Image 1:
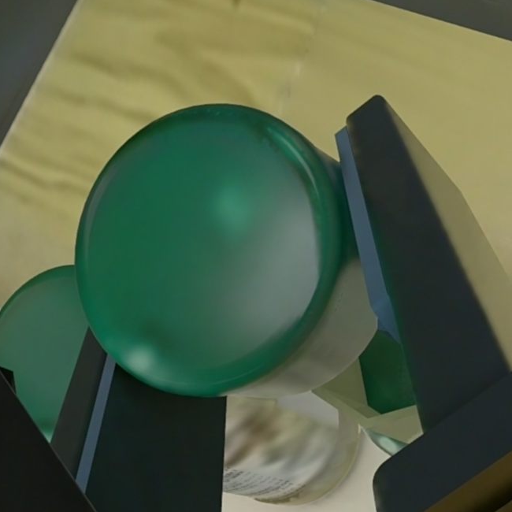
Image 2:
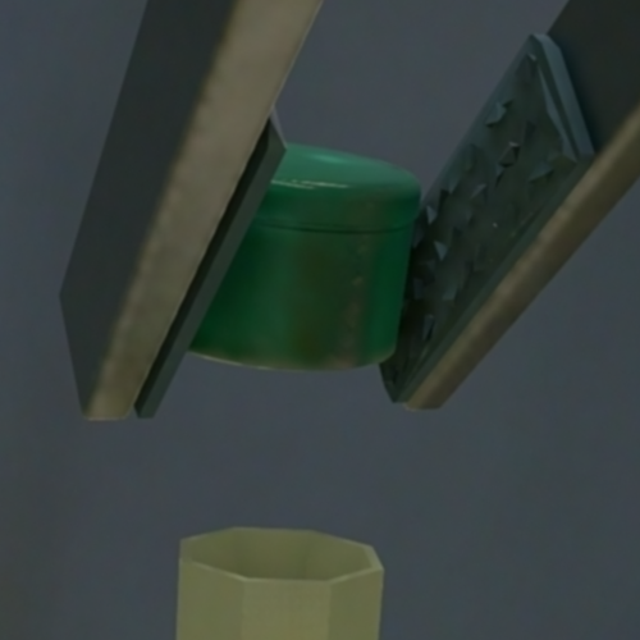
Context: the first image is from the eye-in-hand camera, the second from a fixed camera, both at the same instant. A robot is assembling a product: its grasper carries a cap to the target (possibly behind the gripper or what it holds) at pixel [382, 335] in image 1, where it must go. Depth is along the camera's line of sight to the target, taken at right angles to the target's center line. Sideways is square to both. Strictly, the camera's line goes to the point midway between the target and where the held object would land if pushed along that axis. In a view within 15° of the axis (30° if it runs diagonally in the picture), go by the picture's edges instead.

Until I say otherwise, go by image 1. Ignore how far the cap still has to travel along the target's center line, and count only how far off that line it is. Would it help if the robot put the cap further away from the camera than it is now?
No
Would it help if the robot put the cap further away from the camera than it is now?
No
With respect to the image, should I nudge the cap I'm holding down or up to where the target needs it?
down
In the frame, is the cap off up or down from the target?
up
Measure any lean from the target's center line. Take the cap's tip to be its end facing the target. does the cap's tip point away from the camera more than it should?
yes
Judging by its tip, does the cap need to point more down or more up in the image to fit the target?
down
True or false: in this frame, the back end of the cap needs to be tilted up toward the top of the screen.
True
